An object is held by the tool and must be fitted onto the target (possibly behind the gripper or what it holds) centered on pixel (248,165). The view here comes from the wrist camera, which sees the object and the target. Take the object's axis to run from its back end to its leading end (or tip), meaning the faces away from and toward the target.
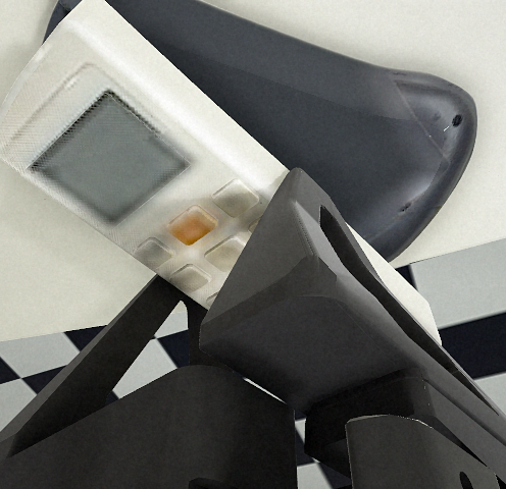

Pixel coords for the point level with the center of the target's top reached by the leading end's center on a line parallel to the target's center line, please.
(246, 198)
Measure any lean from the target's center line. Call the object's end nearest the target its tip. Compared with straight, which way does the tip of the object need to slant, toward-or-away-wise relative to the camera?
Away from the camera
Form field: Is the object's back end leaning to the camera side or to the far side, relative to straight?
The back end leans 8° to the far side.
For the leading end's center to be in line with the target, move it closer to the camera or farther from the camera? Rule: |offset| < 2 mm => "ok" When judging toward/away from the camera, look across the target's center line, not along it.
Closer
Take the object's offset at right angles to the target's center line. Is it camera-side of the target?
No.
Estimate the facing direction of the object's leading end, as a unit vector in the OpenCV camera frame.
[0.04, -0.67, 0.75]
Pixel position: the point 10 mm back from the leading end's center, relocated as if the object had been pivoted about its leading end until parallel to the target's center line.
(244, 238)
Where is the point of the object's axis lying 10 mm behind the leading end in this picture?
(244, 242)
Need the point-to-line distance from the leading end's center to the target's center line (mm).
11.6 mm
